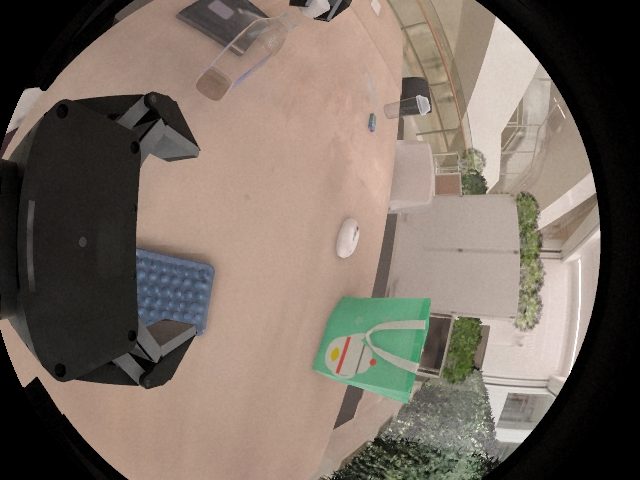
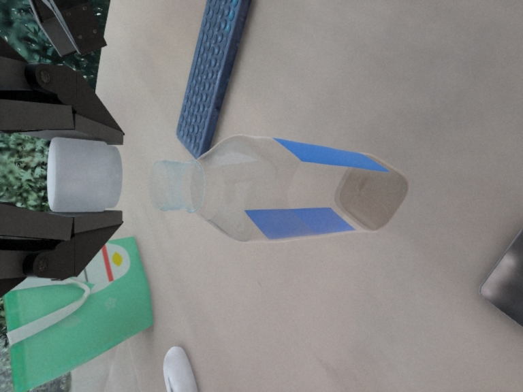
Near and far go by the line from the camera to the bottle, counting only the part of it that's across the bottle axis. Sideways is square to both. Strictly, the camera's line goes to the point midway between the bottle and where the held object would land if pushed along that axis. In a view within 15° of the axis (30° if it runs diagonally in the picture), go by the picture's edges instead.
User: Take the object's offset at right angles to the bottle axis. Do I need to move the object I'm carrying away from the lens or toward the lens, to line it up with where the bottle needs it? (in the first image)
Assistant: I need to move it away from the lens.
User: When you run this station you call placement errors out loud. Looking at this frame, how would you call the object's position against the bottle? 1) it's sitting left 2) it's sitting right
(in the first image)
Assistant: 1
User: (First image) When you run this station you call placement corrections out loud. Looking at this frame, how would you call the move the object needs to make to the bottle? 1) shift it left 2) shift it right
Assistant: 2
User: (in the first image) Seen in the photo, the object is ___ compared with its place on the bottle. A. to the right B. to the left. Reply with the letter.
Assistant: B
